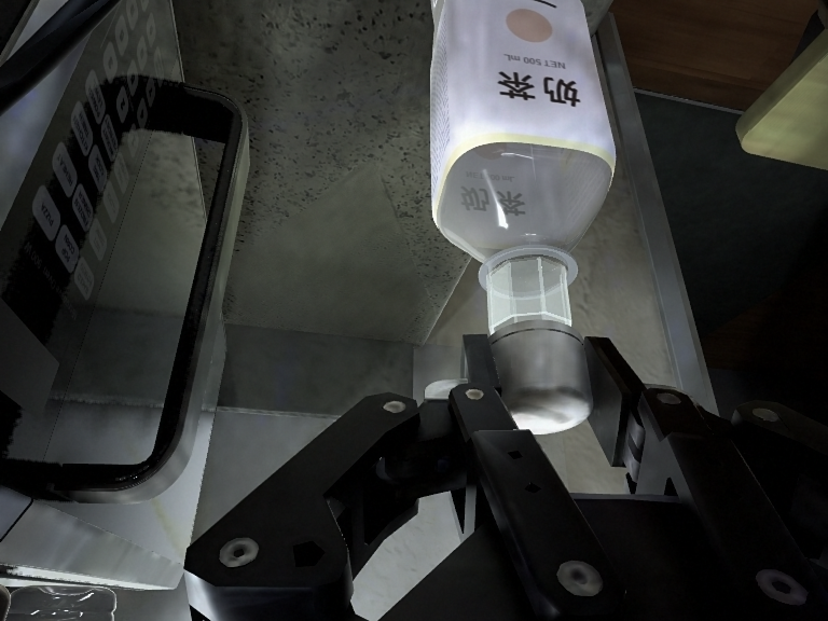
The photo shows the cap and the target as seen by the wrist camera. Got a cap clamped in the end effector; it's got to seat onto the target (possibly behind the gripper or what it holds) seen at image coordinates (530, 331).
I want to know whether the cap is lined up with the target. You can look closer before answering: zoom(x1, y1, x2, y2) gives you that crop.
zoom(450, 280, 620, 450)
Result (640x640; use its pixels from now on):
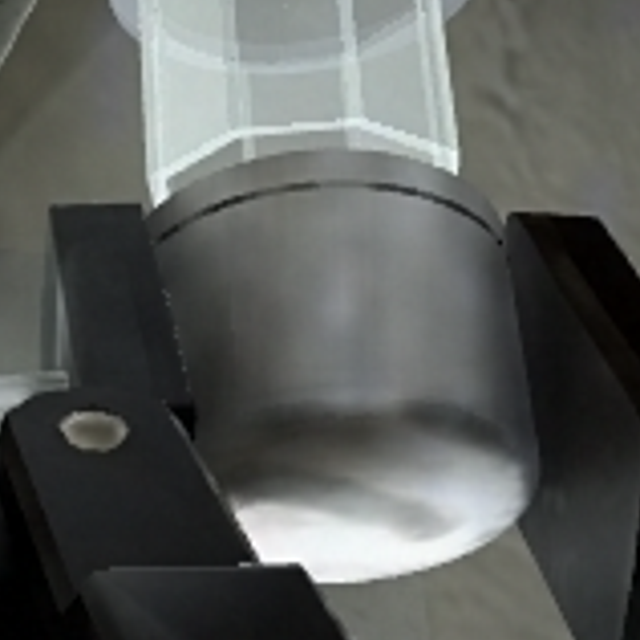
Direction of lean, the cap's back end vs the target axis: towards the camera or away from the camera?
Towards
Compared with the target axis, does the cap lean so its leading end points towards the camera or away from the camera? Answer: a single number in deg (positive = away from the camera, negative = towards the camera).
7
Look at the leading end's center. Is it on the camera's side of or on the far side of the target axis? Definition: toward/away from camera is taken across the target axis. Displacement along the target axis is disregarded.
Far side
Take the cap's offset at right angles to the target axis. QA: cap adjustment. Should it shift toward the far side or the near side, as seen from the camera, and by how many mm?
Near side, 2.5 mm
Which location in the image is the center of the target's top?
(305, 193)
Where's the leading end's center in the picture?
(311, 254)
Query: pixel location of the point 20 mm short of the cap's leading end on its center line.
(333, 478)
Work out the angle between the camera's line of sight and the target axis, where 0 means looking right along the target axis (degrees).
64°
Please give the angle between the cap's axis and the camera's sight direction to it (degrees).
59°
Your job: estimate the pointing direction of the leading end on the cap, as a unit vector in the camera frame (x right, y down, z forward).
[0.04, -0.82, 0.58]
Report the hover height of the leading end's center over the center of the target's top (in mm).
4.4 mm
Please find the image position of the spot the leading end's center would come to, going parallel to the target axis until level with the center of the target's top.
(306, 206)
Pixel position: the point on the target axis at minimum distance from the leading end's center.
(310, 241)
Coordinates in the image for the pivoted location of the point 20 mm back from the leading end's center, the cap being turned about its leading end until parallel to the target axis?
(334, 490)
